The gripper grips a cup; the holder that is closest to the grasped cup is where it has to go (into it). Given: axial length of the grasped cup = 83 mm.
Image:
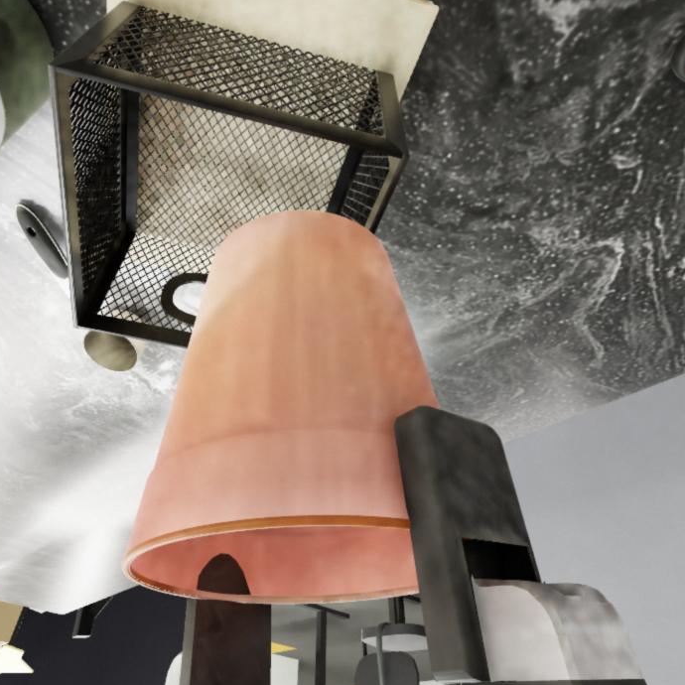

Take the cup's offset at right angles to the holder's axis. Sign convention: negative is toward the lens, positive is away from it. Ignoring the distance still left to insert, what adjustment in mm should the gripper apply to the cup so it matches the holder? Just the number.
6.9
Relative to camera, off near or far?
Near
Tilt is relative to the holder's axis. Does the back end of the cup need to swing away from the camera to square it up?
No
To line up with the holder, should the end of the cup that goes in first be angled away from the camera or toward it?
away
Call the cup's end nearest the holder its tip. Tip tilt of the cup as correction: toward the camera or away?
As correction, the tip should be tilted 4° away from the camera.
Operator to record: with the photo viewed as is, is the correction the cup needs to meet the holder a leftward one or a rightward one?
Leftward
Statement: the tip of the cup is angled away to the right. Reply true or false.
false
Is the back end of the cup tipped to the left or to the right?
right
